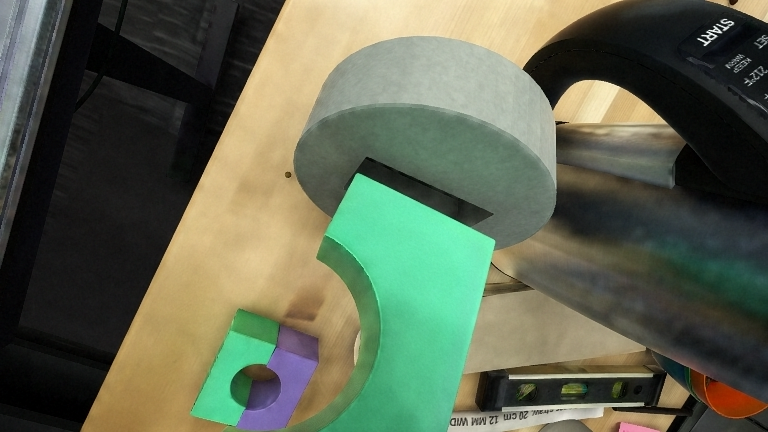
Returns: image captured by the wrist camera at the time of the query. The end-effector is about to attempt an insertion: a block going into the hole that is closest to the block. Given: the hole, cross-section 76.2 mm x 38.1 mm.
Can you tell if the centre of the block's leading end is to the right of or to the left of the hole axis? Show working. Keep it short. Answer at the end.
Leading end at (414, 220), hole at (416, 201)
Gap along the axis ≈ 14.4 mm
Pushed straight in, it lands at (419, 197)
Its miss has a component of 2.4 px right
Scale that way ≈ 1.83 px/mm
Offset = 2.4 / 1.83 = 1.3 mm
Answer: Right

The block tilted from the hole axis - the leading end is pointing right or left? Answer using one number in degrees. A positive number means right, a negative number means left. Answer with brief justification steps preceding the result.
Leading end at (414, 220)
50 mm back along its center line: (379, 309)
If it were straight, that would be at (395, 314)
The difference has a component of 16.5 px left
At about 2.19 px/mm, that's 16.5 / 2.19 = 7.5 mm
Its tail end leans asin(7.5 / 50) = 9° that way, so its leading end points right
Answer: 9

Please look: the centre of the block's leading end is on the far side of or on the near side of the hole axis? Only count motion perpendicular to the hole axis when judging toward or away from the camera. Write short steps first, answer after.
Leading end at (414, 220), hole at (416, 201)
Gap along the axis ≈ 14.4 mm
Pushed straight in, it lands at (419, 197)
Its miss has a component of 4.1 px to the near side
Scale that way ≈ 0.96 px/mm
Offset = 4.1 / 0.96 = 4.3 mm
Answer: Near side

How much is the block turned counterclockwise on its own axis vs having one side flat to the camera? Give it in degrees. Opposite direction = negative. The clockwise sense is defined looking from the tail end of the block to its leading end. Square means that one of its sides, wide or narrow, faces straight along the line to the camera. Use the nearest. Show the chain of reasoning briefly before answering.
Across its leading end, its midline runs from (350, 188) to (477, 251)
Square to the camera, that would run from (348, 194) to (482, 247)
So it's rolled about 10° clockwise
Answer: -10

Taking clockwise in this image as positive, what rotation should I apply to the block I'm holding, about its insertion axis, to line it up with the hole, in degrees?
+8°

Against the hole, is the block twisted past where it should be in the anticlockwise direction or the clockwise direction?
anticlockwise

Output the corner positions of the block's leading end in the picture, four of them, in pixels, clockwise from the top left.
(357, 170), (496, 240), (461, 261), (344, 203)

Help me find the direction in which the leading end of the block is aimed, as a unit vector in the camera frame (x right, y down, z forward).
[0.36, -0.81, 0.47]

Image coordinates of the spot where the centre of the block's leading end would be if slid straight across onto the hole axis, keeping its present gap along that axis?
(411, 223)
